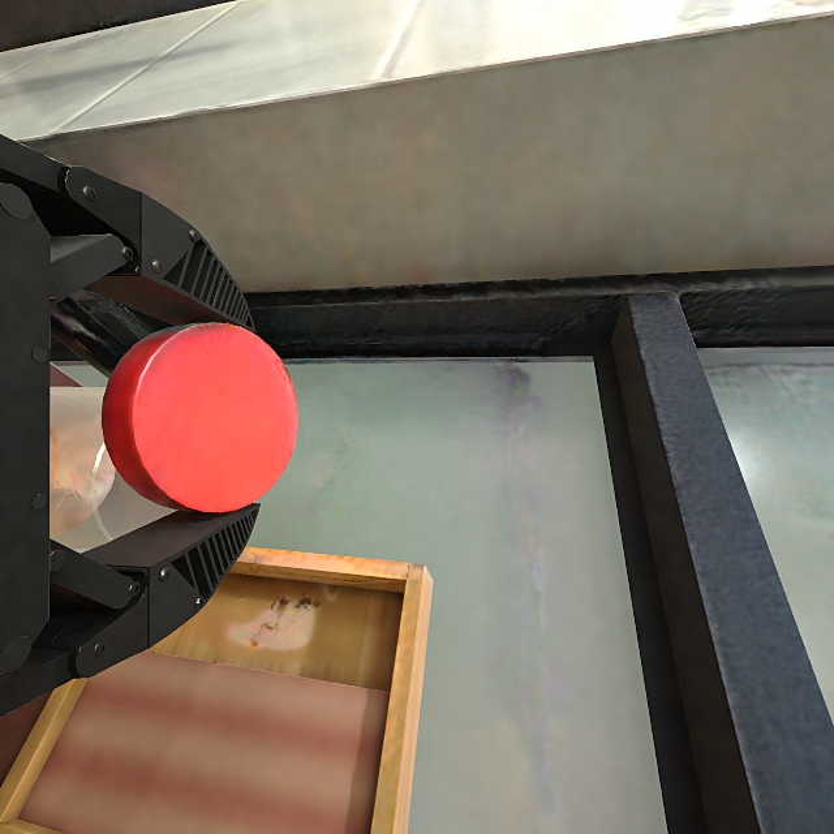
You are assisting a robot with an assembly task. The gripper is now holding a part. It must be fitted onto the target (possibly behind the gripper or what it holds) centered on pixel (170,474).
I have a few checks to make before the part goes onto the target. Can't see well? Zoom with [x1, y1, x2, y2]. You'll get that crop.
[0, 210, 450, 660]
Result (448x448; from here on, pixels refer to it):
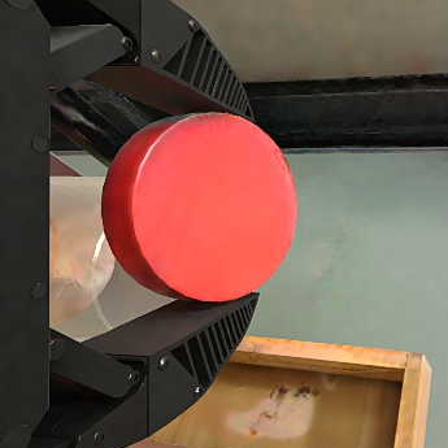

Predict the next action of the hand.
Swing the part's back end 14° further from the camera, pivoting on its leading end. Shift the part 24 mm toward the bottom of the picture and 4 mm further from the camera. Then slide it straight on.

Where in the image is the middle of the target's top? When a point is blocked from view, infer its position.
(170, 264)

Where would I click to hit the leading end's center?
(205, 207)

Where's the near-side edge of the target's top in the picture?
(90, 267)

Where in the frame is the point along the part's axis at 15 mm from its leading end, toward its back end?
(231, 206)

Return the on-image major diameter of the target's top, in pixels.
165 px

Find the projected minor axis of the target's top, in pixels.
128 px

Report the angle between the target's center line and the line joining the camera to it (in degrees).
47°

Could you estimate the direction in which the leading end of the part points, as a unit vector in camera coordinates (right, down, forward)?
[-0.91, 0.01, 0.42]

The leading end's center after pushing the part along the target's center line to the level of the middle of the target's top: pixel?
(169, 206)
